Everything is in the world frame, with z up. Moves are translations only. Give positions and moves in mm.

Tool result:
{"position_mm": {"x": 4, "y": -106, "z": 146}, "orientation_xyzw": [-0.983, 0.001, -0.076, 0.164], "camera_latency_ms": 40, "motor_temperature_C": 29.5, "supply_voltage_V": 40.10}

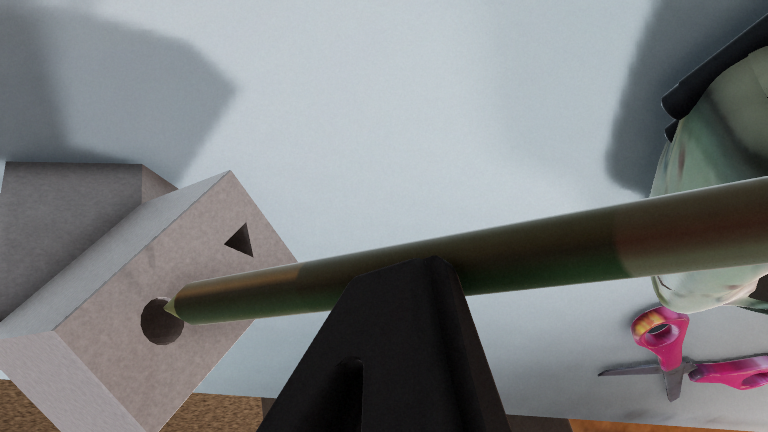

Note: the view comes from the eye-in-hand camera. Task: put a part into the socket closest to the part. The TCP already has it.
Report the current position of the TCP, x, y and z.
{"x": 4, "y": -106, "z": 146}
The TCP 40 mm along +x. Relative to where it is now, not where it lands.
{"x": 40, "y": 0, "z": 0}
